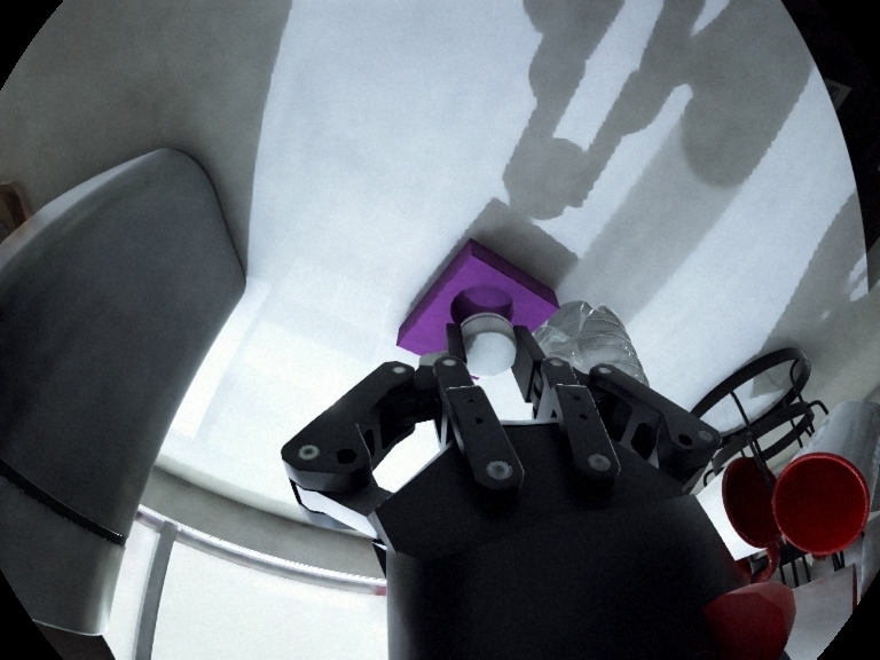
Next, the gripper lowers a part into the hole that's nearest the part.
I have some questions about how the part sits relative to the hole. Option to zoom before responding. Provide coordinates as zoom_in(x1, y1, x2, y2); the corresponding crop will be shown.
zoom_in(420, 250, 560, 390)
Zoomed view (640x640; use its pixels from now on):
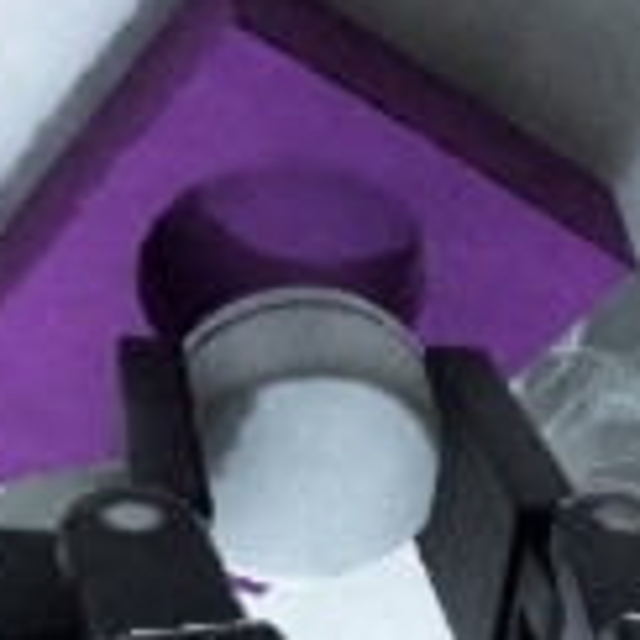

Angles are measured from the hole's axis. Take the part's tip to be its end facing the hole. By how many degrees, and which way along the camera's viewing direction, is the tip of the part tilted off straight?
11° away from the camera

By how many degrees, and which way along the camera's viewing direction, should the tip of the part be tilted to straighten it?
11° toward the camera

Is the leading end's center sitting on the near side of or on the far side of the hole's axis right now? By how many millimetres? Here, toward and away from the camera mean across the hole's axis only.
0.5 mm to the near side

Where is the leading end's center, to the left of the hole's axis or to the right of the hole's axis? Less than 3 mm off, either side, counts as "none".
none

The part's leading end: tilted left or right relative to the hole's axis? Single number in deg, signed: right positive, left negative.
-3

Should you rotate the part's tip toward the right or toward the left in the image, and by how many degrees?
Toward the right, 3°

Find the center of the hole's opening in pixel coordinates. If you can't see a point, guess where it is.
(284, 278)

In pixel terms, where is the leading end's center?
(294, 404)

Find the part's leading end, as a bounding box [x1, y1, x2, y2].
[158, 286, 428, 511]

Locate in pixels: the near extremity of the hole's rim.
(273, 159)

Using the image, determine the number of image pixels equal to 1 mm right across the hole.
8.2

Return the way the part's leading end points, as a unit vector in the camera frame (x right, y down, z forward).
[0.00, -0.54, 0.84]

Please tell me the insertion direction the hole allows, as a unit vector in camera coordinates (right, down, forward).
[0.03, -0.70, 0.71]

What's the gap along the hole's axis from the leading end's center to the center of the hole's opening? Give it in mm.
21.8 mm

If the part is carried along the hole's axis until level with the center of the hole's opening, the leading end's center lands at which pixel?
(283, 275)

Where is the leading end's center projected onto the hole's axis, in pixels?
(296, 407)

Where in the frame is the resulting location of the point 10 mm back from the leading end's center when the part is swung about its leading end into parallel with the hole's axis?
(300, 471)

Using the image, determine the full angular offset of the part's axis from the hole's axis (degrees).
12
